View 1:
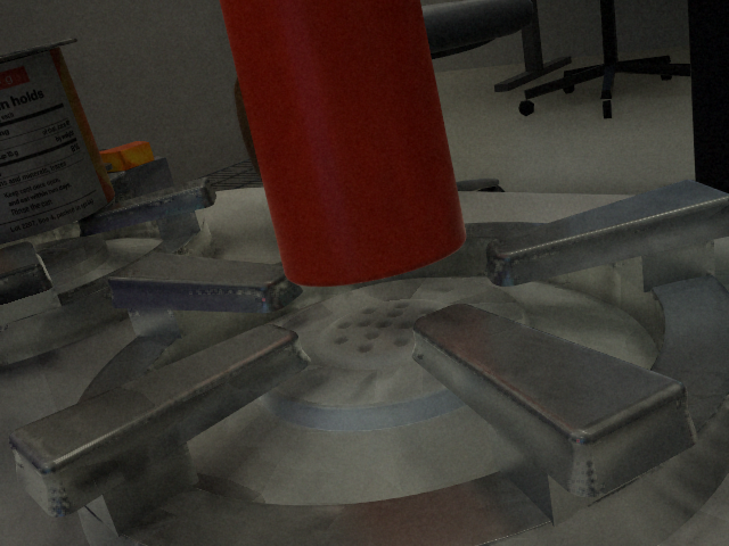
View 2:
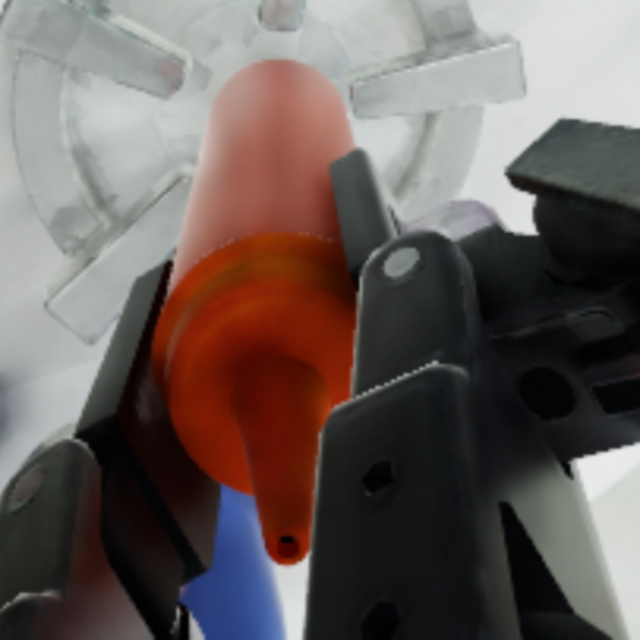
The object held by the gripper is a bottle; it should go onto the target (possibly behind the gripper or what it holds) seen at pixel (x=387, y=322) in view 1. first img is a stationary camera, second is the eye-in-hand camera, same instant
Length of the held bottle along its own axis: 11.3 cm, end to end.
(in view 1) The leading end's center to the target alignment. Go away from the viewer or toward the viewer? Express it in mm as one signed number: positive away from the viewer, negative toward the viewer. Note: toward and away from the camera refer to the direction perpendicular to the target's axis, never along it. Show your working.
View 1: leading end at (376, 259), target at (387, 322)
View 2: leading end at (277, 126), target at (259, 105)
Let g be the gap along the axis, d the offset away from view 1's camera, and s the offset to the right in view 1
s ≈ 0.5 mm
In view 1 it looks 12.5 mm out along the axis: 0.91 g + 0.42 d = 12.5
In view 2 it looks 2.9 mm across the axis (right is positive): -0.88 d + 0.48 s = 2.9
Solving: g = 15.1 mm, d = -3.0 mm
Answer: 3.0
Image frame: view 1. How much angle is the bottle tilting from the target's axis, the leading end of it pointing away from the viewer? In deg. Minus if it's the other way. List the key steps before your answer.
If it were straight, the bottle would be seen about 70° from end-on
It's seen about 77° from end-on
Its tail end leans 77 - 70 = 7° away from the viewer, so its leading end points toward the viewer
Answer: -7
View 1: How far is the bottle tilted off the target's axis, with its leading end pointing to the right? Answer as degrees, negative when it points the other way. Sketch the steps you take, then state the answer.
Leading end at (376, 259)
30 mm back along its center line: (341, 104)
If it were straight, that would be at (344, 104)
The difference has a component of 2.5 px to the left
At about 5.5 px/mm, that's 2.5 / 5.5 = 0.5 mm
Its tail end leans asin(0.5 / 30) = 1° that way, so its leading end points to the right
Answer: 1
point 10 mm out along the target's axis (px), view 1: (377, 278)
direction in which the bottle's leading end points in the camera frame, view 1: [0.21, 0.95, 0.23]
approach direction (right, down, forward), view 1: [0.19, 0.92, 0.35]
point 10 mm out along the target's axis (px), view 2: (263, 118)
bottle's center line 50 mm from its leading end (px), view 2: (279, 228)
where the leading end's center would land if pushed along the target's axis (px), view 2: (270, 105)
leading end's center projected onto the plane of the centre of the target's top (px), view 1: (390, 328)
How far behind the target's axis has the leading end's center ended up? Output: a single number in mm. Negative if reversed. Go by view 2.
1.1
